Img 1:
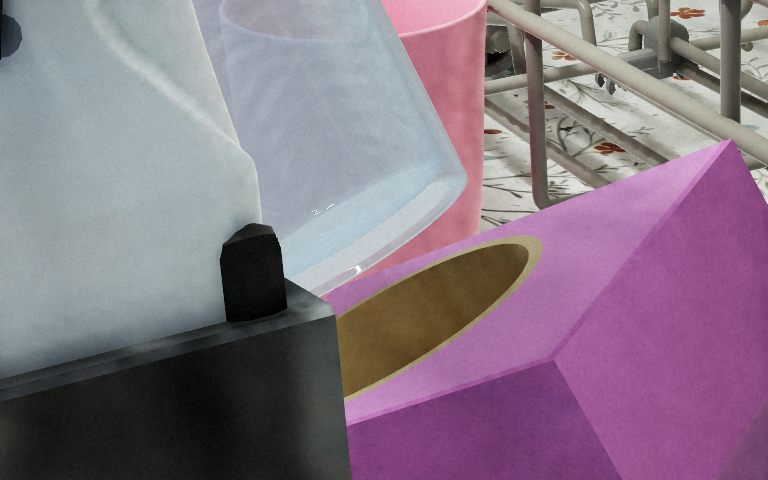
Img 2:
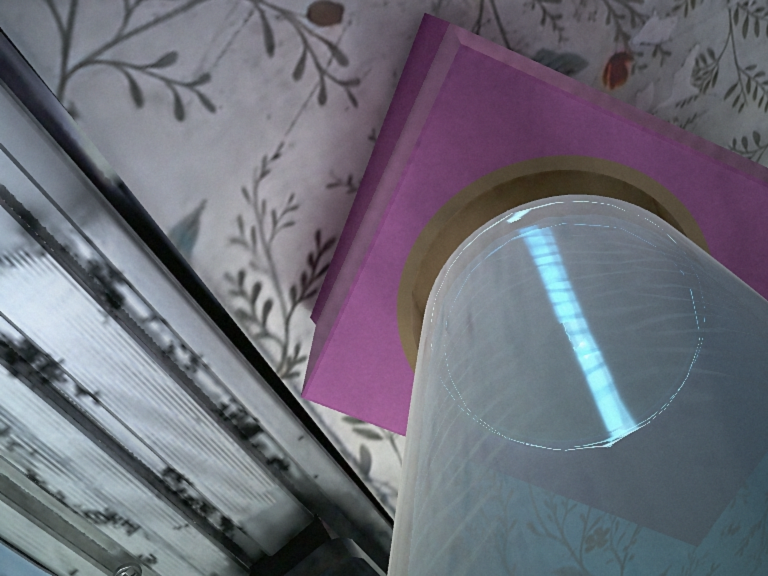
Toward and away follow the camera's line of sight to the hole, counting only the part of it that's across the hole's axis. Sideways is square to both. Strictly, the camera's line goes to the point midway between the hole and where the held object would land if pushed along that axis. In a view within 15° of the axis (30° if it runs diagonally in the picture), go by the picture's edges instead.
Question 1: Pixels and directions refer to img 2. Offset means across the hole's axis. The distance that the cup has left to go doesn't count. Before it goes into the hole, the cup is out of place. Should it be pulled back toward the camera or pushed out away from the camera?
Pushed out

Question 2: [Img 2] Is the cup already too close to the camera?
Yes

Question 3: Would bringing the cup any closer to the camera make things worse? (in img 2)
Yes
